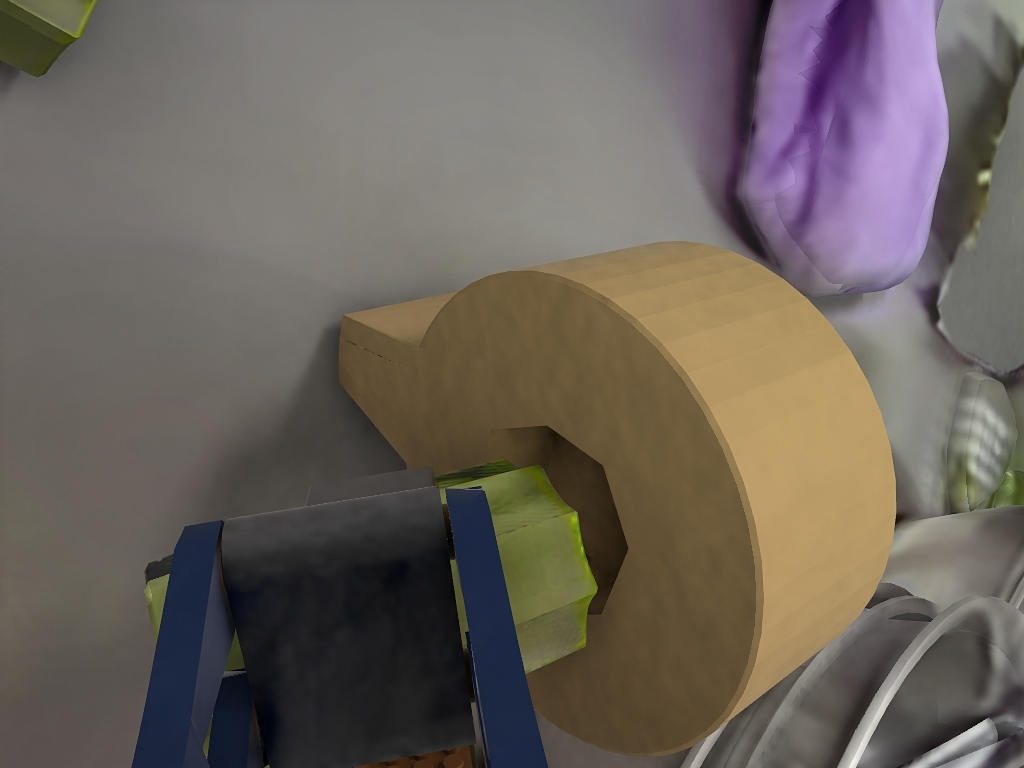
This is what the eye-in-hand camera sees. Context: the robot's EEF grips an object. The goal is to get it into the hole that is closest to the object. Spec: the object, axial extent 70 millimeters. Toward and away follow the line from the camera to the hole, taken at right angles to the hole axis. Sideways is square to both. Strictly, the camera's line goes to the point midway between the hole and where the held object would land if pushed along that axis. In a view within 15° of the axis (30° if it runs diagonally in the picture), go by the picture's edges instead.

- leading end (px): (549, 546)
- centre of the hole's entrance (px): (546, 518)
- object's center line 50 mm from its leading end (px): (291, 634)
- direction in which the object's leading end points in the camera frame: [0.90, -0.23, 0.37]
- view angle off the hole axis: 52.1 degrees
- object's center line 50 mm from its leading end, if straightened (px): (319, 655)
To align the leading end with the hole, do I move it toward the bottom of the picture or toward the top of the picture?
up
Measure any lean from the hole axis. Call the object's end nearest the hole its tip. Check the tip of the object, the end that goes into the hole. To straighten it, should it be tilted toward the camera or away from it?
Away from it
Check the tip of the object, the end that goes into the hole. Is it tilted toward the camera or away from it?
Toward the camera
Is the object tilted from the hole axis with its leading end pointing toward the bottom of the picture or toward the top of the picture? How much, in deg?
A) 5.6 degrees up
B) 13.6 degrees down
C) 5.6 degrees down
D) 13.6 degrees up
C
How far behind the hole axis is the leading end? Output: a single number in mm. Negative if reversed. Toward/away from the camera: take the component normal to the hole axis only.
-4.4
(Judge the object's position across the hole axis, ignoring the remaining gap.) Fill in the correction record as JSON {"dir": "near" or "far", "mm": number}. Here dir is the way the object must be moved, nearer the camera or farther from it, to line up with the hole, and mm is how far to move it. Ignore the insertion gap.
{"dir": "far", "mm": 4.4}
